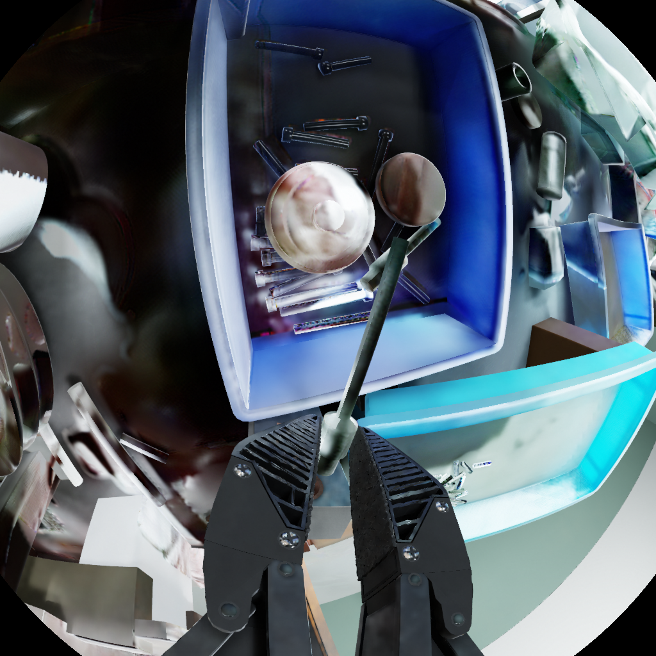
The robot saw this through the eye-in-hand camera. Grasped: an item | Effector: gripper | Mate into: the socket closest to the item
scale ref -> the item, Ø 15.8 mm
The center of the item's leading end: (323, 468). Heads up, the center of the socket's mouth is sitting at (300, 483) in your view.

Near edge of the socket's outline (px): (295, 496)
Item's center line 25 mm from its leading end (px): (337, 430)
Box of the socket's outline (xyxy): [281, 470, 319, 498]
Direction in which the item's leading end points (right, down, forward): [-0.27, 0.93, 0.25]
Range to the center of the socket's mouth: 14.5 cm
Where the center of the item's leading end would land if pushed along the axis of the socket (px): (319, 479)
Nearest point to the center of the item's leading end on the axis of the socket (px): (304, 472)
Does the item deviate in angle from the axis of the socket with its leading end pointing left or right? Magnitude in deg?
1° left
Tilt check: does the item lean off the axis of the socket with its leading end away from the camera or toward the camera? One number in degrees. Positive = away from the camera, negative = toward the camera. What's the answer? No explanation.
2
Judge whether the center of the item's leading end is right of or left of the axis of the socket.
Right
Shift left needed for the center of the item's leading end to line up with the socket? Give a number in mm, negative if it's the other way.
7.9
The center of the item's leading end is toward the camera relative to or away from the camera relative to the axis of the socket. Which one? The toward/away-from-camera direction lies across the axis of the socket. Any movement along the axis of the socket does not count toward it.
Away
